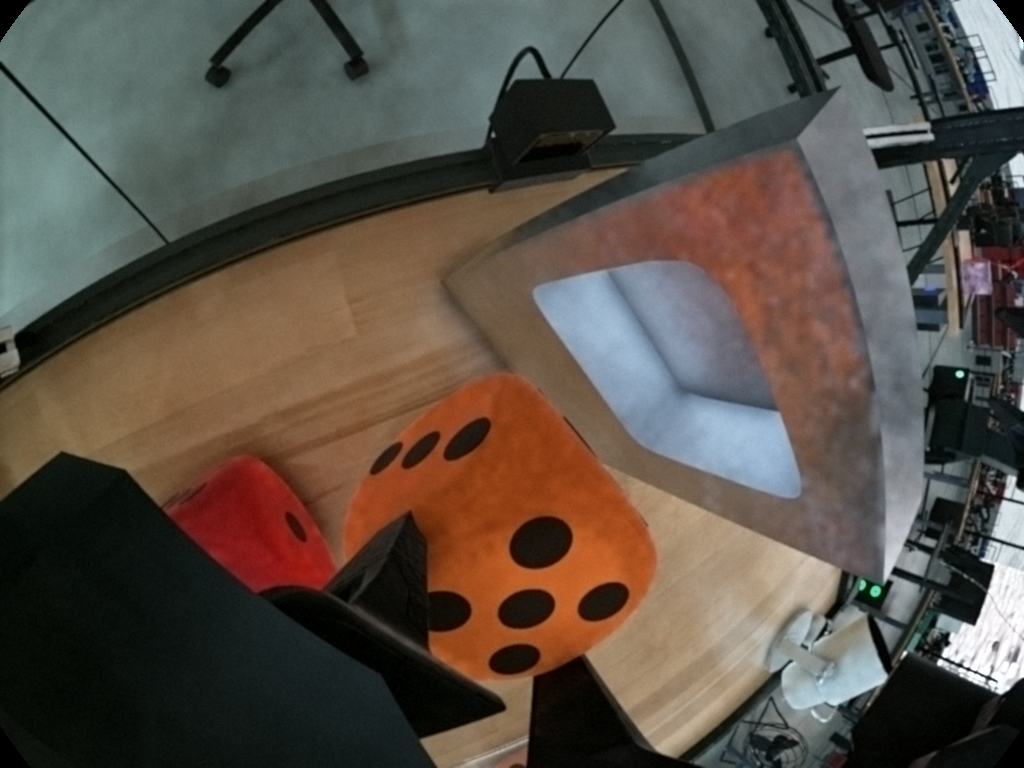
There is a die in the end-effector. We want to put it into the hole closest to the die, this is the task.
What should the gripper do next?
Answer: Tilt the die's rear end 9° to the right and 11° nearer to the camera, pivoting on its leading end. Shift the die 2 mm to the right and 26 mm nearer to the camera. Then slide it straight in.
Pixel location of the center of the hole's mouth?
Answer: (661, 387)
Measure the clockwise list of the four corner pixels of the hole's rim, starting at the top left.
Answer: (522, 287), (708, 250), (808, 507), (637, 446)
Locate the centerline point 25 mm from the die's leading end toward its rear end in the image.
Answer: (535, 500)
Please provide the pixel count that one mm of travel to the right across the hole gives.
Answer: 3.3
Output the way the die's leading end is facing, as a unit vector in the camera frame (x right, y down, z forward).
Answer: [0.78, -0.62, -0.01]
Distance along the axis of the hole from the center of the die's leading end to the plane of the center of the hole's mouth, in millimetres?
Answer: 24 mm
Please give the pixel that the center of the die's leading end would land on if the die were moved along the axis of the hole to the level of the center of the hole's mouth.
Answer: (636, 407)
